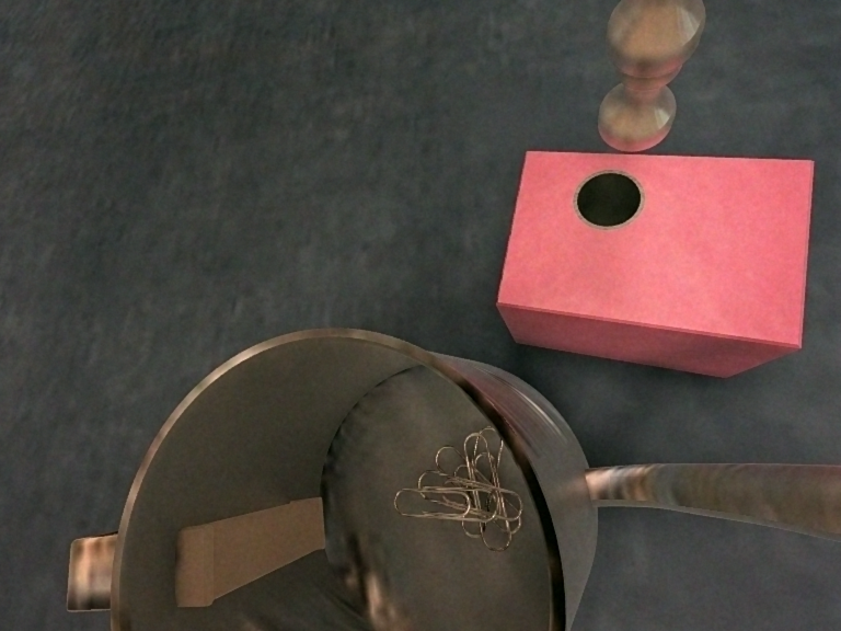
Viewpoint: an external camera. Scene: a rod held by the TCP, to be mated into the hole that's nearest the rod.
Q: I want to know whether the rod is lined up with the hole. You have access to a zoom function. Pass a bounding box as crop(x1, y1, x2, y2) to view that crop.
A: crop(470, 0, 840, 370)
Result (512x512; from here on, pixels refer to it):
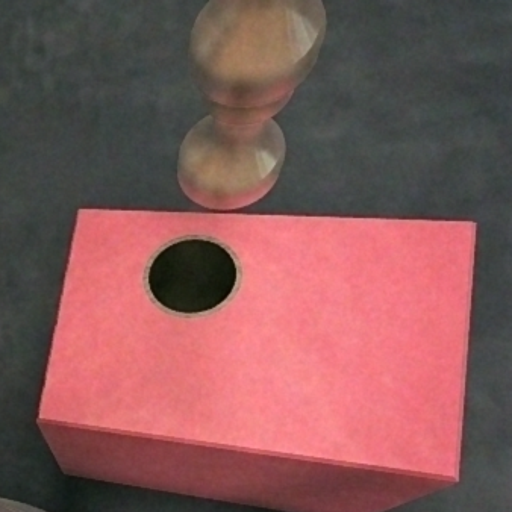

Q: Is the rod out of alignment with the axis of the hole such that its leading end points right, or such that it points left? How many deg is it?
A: left, 1°

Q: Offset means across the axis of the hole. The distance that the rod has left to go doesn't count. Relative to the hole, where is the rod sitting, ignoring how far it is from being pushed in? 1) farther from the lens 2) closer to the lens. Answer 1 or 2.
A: 1

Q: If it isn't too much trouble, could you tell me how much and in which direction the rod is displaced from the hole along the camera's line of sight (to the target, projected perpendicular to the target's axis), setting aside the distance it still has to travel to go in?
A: 2.2 mm away from the camera

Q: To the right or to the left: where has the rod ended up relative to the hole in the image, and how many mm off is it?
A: To the right, 1.8 mm

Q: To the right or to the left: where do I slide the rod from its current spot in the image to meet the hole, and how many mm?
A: To the left, 1.8 mm
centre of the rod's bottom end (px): (226, 172)
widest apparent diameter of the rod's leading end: 103 px
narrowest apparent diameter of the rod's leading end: 81 px
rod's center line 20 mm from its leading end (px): (260, 25)
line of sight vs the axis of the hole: 27°
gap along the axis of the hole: 21.3 mm
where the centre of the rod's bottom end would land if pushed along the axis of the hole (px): (207, 263)
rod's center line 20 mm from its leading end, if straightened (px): (256, 29)
